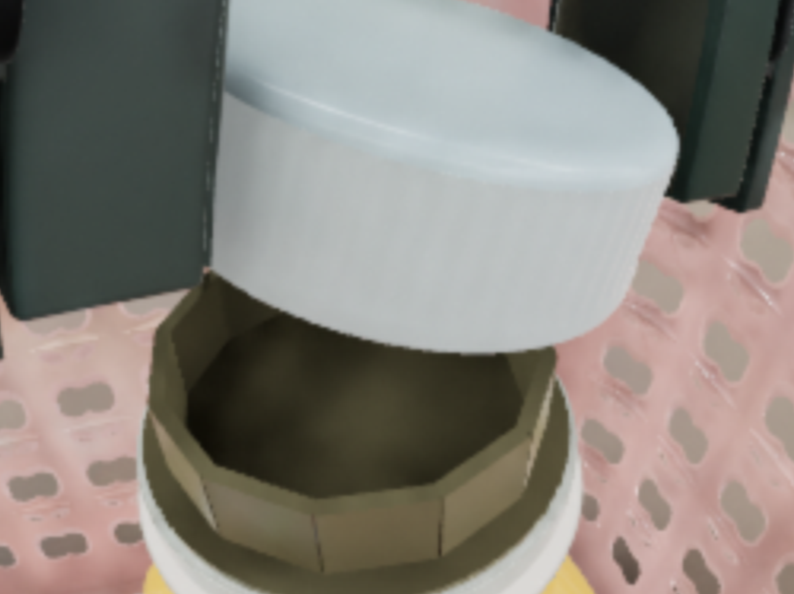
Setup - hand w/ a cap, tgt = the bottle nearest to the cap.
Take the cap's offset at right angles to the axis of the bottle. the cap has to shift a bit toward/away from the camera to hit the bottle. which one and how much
toward, 6.5 mm

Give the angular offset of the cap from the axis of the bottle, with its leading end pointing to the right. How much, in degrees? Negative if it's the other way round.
-14

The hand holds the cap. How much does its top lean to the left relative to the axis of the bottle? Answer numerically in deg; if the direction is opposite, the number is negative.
-14

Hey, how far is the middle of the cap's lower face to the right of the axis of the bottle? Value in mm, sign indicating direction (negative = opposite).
4.3

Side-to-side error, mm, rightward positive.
4.3 mm

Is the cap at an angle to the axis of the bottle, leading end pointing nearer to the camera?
Yes

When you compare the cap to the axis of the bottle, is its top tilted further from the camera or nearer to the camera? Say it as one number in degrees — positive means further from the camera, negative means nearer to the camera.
4

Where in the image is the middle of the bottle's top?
(348, 343)

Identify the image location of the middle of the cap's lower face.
(396, 195)

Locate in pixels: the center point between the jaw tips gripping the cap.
(413, 234)

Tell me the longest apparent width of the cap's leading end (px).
493 px

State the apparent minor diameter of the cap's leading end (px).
235 px

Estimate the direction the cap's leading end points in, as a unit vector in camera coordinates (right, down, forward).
[-0.25, 0.81, 0.54]

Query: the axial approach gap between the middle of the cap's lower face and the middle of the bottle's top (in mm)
9.7 mm

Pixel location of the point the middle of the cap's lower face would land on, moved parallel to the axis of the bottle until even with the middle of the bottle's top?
(398, 290)

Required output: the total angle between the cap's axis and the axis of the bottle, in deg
15°
